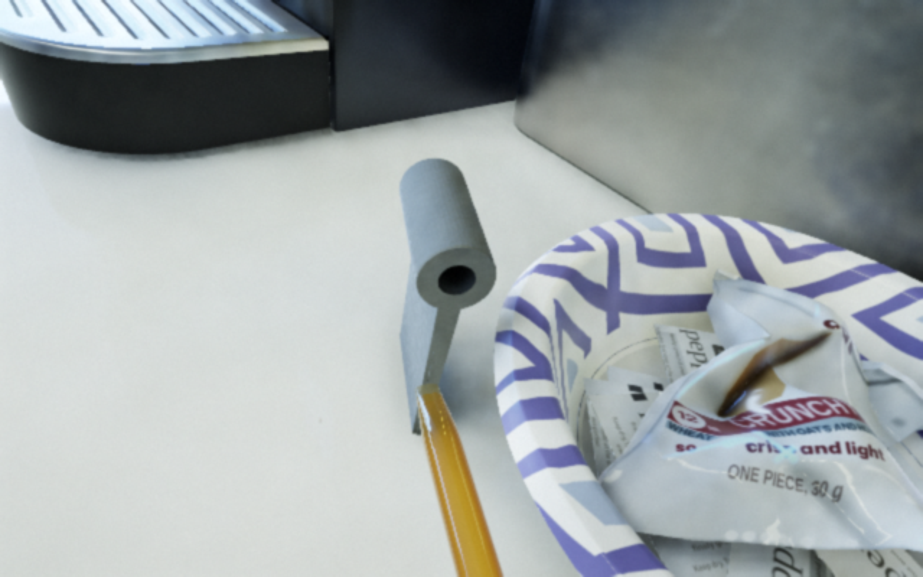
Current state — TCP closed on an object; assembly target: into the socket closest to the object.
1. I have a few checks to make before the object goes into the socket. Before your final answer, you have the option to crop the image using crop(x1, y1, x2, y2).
crop(230, 210, 570, 550)
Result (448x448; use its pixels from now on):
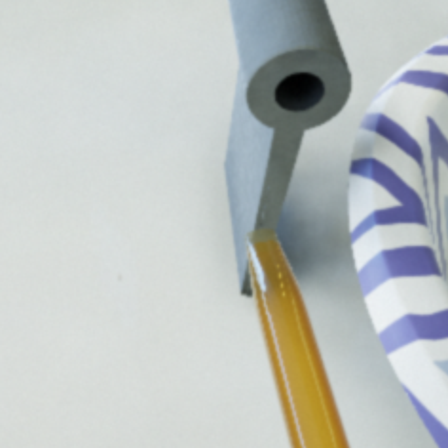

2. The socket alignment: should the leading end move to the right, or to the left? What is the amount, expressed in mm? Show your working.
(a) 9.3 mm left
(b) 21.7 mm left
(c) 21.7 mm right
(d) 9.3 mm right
Leading end at [259, 233], socket at [299, 92]
Gap along the axis ≈ 27.4 mm
Pushed straight in, it lands at [236, 90]
Its miss has a component of 61.5 px to the left
Scale that way ≈ 6.61 px/mm
Offset = 61.5 / 6.61 = 9.3 mm
Answer: d

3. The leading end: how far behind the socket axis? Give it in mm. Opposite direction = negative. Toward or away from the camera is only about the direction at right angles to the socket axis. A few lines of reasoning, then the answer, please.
Leading end at [259, 233], socket at [299, 92]
Gap along the axis ≈ 27.4 mm
Pushed straight in, it lands at [236, 90]
Its miss has a component of 15.3 px toward the viewer
Scale that way ≈ 5.02 px/mm
Offset = 15.3 / 5.02 = 3.0 mm
Answer: -3.0

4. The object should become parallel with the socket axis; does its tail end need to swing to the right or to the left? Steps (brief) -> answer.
Leading end at [259, 233]
20 mm back along its center line: [302, 385]
If it were straight, that would be at [285, 388]
The difference has a component of 17.3 px to the right
At about 9.83 px/mm, that's 17.3 / 9.83 = 1.8 mm
Its tail end leans asin(1.8 / 20) = 5° that way, so its leading end points to the left
Answer: Left
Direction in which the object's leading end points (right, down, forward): [-0.26, -0.65, 0.72]
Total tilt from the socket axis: 5°
